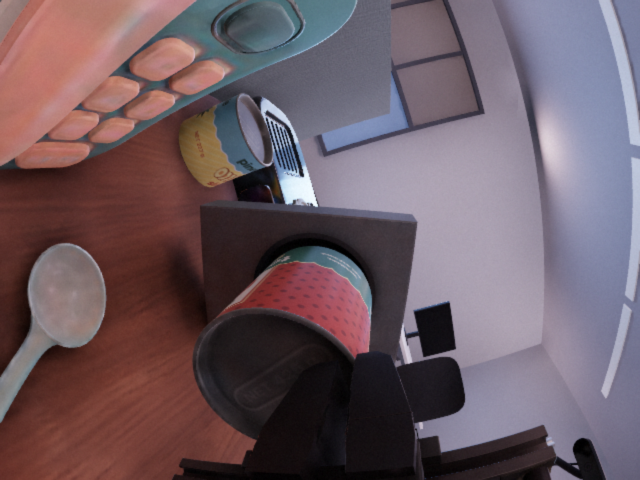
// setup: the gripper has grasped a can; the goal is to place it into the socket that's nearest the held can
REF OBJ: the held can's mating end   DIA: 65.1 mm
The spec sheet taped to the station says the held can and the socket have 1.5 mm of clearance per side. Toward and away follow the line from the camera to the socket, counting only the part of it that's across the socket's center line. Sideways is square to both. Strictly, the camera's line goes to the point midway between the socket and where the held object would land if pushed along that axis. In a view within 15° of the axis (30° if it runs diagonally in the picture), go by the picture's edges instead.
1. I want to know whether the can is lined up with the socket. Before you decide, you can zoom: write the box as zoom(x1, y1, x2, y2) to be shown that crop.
zoom(200, 140, 450, 390)
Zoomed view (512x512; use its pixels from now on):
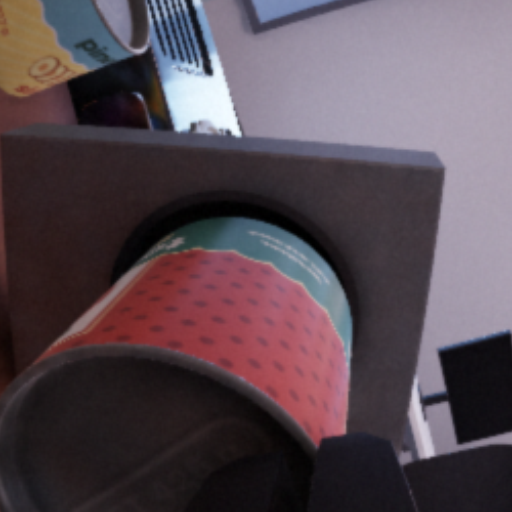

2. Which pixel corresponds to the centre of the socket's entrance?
(230, 315)

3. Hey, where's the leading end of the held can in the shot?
(235, 328)

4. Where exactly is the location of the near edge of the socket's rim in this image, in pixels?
(275, 211)

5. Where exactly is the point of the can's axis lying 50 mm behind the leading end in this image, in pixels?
(192, 421)

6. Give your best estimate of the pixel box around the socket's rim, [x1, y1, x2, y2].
[118, 201, 348, 414]

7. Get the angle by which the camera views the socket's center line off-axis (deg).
26 degrees

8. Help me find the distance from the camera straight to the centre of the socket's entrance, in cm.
19.1 cm

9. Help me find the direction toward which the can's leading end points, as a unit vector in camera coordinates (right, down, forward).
[0.17, -0.23, 0.96]

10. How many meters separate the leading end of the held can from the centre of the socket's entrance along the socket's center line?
0.0051 m

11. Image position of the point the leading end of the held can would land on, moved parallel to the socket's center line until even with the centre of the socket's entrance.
(238, 320)

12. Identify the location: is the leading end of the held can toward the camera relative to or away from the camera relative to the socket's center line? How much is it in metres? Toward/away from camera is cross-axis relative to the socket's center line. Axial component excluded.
Away, 0.0005 m

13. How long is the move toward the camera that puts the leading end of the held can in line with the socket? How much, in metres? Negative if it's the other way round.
0.0005

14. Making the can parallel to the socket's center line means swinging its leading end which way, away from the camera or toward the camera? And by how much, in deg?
Toward, 1 degree

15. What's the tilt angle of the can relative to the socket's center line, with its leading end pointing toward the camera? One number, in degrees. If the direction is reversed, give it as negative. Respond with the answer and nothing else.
-1

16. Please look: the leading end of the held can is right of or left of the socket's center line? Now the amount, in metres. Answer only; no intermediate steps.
Right, 0.0028 m

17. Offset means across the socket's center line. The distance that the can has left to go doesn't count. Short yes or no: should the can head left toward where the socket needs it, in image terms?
Yes
